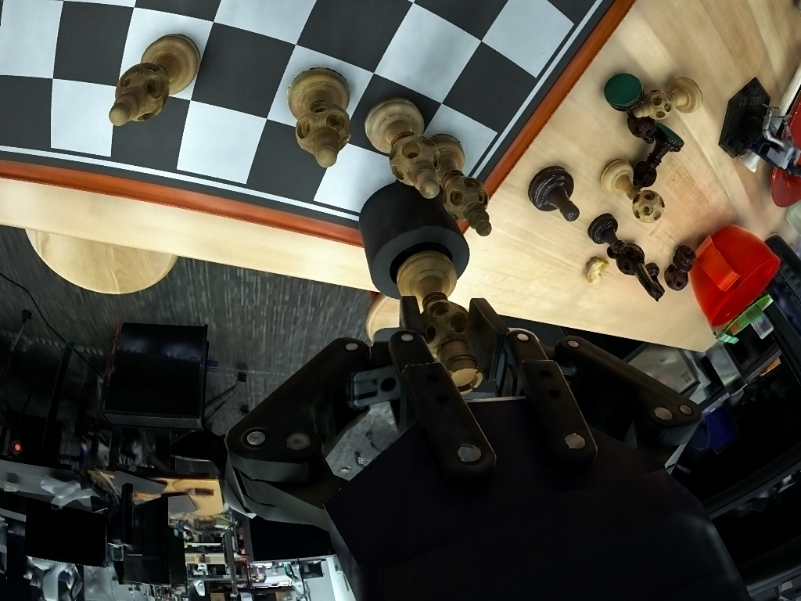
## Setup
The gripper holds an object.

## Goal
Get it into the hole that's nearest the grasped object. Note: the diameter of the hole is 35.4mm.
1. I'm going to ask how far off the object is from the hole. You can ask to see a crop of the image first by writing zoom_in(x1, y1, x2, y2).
zoom_in(310, 210, 600, 500)
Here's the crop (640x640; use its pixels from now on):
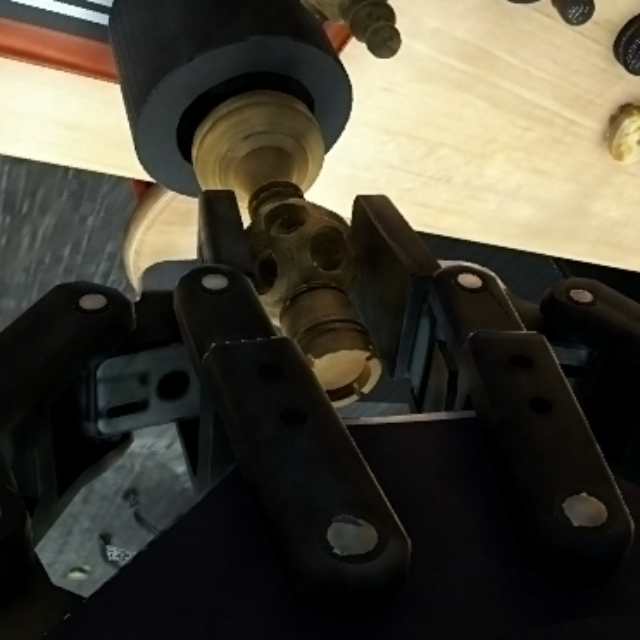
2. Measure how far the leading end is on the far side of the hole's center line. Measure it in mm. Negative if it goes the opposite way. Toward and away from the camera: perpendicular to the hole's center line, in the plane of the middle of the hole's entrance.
+0.2
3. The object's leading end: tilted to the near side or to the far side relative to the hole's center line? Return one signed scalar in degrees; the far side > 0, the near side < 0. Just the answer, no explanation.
+14.0
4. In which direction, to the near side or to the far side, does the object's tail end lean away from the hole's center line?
Near side
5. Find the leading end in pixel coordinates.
[255, 143]
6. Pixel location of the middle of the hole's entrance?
[246, 126]
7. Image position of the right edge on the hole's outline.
[314, 101]
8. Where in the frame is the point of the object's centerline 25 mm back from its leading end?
[278, 206]
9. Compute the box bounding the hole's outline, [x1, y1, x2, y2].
[176, 71, 314, 175]
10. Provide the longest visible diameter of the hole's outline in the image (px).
144
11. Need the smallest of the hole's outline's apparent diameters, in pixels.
96
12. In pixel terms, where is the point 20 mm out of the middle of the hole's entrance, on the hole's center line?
[269, 187]
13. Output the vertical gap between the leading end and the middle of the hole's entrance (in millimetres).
6.1
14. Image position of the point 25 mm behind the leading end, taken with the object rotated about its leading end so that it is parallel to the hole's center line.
[284, 224]
